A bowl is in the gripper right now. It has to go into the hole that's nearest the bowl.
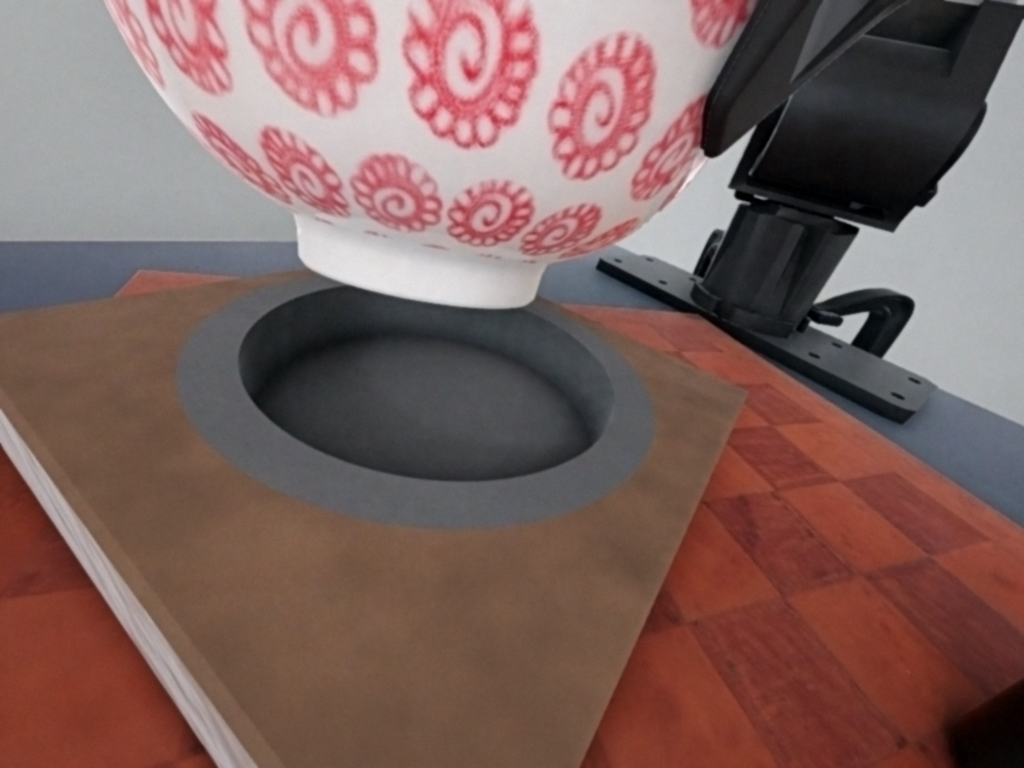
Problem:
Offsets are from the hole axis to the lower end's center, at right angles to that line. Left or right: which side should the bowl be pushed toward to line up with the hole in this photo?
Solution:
right
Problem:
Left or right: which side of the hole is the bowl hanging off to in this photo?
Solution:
left
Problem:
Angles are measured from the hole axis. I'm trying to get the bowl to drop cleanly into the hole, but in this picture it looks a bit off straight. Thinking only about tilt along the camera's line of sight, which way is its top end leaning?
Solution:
Away from the camera
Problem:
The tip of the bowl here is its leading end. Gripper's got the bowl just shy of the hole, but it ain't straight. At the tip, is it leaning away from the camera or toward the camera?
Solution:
Toward
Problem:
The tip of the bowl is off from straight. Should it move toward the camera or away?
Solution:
away
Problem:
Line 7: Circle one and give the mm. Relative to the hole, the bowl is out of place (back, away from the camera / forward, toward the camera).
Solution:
Back, away from the camera, 3.0 mm
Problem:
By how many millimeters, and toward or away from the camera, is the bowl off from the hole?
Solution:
3.0 mm away from the camera.
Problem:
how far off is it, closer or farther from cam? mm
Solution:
farther, 3.0 mm
